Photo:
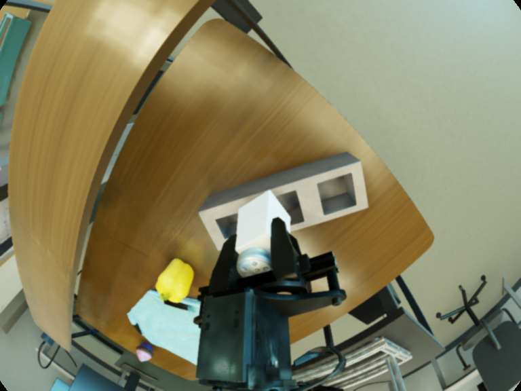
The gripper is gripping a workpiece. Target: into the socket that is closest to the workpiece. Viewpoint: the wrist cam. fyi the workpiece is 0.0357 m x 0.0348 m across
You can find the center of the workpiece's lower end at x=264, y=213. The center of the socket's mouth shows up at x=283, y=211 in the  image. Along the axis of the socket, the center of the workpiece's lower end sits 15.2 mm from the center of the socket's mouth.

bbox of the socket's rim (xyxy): [259, 189, 305, 231]
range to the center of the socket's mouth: 21.5 cm
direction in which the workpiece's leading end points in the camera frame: [0.05, -0.47, 0.88]
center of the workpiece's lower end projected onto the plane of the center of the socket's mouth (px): x=265, y=205

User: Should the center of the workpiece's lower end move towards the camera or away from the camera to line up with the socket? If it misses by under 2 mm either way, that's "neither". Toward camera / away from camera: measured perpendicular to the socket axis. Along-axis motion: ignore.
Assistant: away

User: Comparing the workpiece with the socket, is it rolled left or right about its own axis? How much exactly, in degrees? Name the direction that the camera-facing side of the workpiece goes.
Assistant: left, 17 deg

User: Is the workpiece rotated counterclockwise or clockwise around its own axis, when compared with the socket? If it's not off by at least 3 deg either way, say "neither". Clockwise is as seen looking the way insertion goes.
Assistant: counterclockwise

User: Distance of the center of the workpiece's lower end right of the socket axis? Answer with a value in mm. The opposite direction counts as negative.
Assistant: -17.2

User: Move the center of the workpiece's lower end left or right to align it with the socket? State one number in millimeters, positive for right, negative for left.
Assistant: 17.2

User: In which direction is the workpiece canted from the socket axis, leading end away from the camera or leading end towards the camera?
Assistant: towards

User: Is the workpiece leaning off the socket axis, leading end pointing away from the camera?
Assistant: no
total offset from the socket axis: 18.4 mm
